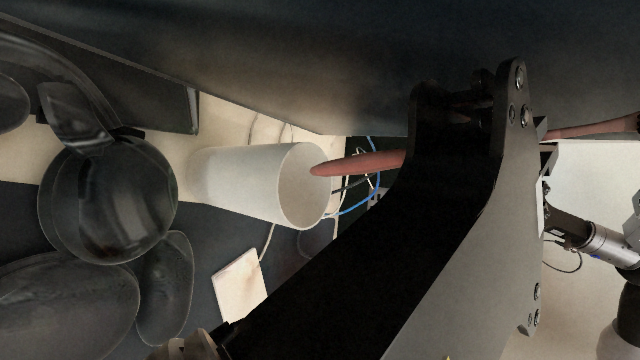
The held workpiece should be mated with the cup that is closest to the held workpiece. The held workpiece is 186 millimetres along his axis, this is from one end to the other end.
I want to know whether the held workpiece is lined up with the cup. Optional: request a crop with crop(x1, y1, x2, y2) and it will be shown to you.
crop(160, 20, 380, 240)
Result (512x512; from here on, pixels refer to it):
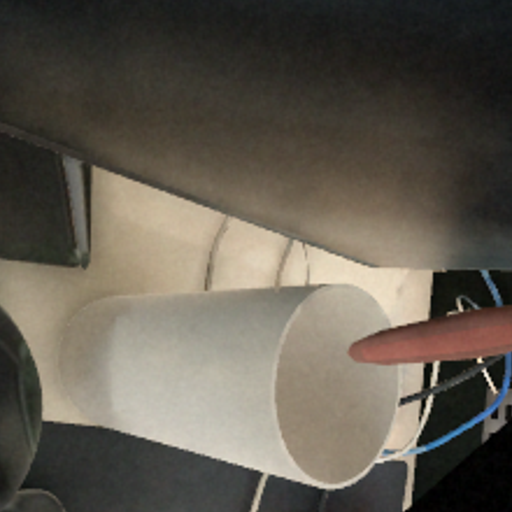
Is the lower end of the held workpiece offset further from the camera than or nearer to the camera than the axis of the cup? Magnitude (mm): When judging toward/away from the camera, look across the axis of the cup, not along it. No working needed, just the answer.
15.1 mm nearer
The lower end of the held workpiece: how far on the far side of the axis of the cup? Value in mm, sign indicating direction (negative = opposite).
-15.1
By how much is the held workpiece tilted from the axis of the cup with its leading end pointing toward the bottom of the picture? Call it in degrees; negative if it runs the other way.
9
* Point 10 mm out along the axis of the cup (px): (366, 389)
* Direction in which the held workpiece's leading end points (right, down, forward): [-0.81, 0.10, 0.58]
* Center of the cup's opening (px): (344, 387)
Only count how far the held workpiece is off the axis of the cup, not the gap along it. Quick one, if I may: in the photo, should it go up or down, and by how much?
Down, 11.8 mm
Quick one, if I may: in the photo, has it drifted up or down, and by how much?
Up, 11.8 mm
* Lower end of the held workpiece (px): (349, 353)
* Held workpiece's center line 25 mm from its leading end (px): (413, 343)
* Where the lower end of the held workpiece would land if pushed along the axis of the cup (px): (319, 351)
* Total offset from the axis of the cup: 19.2 mm
